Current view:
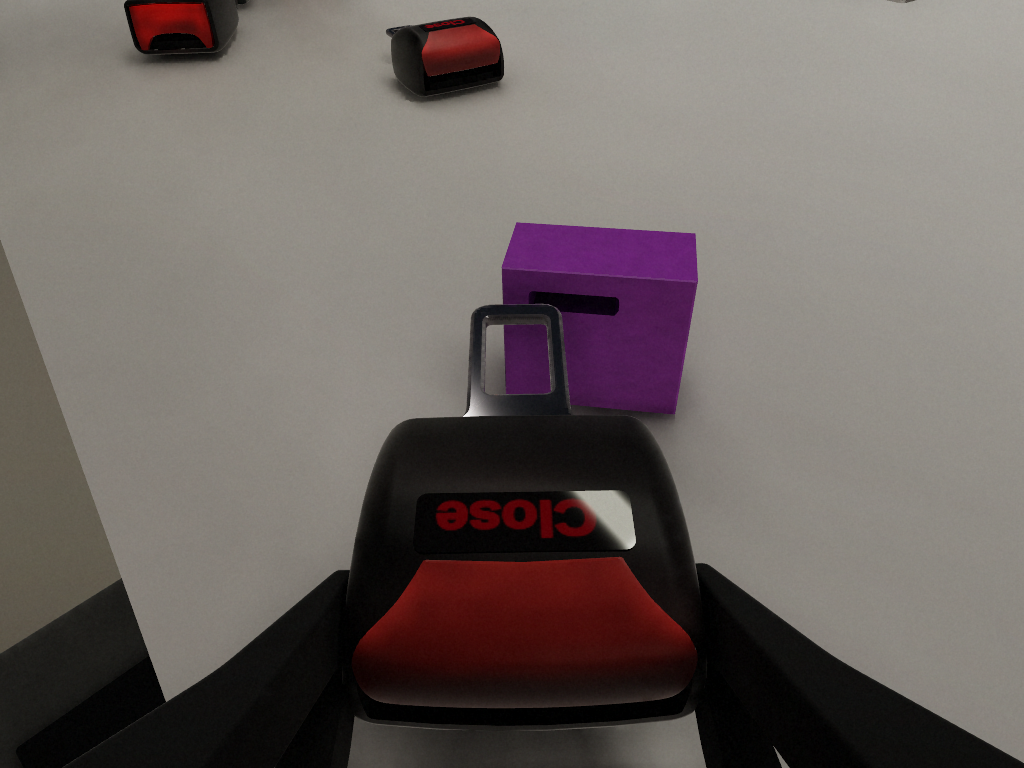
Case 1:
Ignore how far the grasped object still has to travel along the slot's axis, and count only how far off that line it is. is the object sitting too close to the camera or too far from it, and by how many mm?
too close to the camera, 8 mm
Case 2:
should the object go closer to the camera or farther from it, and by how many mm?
farther from the camera, 8 mm
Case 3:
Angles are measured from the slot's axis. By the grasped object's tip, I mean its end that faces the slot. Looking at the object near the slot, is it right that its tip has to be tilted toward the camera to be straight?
No
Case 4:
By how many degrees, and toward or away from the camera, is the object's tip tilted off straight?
2 degrees, toward the camera.
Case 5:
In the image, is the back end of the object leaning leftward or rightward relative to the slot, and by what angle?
Rightward, 10°
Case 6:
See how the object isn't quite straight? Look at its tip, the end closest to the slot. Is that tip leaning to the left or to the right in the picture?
Left
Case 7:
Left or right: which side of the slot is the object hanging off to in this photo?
left
